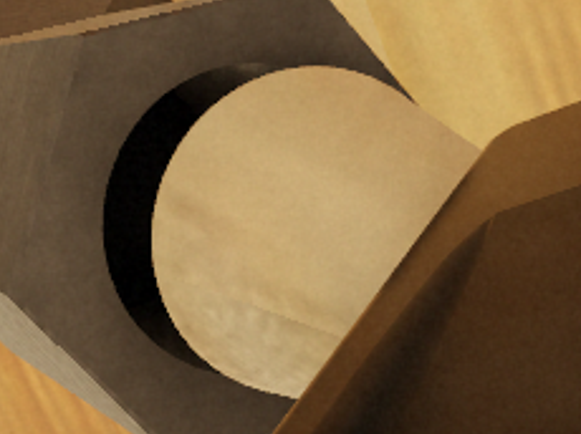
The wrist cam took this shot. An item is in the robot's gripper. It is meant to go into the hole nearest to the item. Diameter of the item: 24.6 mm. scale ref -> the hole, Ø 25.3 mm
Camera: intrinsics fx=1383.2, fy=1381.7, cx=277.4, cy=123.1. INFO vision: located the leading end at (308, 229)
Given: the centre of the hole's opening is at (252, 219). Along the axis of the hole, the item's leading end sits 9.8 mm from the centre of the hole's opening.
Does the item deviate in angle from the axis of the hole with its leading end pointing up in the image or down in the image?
up
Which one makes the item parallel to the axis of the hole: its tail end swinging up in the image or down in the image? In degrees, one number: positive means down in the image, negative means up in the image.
-5
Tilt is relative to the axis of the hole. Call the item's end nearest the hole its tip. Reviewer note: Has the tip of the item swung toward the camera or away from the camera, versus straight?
The tip has swung 4° away from the camera.
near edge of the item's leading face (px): (153, 198)
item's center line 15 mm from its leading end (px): (390, 267)
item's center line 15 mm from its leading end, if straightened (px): (410, 249)
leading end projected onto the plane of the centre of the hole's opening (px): (255, 219)
